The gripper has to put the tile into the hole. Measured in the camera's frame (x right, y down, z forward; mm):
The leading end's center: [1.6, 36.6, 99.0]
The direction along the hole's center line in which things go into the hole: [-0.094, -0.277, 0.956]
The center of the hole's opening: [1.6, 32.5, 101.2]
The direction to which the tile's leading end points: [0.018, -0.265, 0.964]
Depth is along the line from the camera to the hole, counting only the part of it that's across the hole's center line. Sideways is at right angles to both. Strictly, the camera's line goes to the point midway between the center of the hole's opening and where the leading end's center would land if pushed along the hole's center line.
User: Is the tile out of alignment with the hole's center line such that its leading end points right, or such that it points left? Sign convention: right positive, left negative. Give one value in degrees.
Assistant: 6

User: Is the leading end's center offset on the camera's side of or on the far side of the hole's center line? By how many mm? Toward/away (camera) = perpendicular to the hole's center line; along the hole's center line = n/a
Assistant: 3.2 mm to the far side

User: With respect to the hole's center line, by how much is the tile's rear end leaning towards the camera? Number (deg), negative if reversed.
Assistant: 2

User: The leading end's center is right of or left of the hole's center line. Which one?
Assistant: left
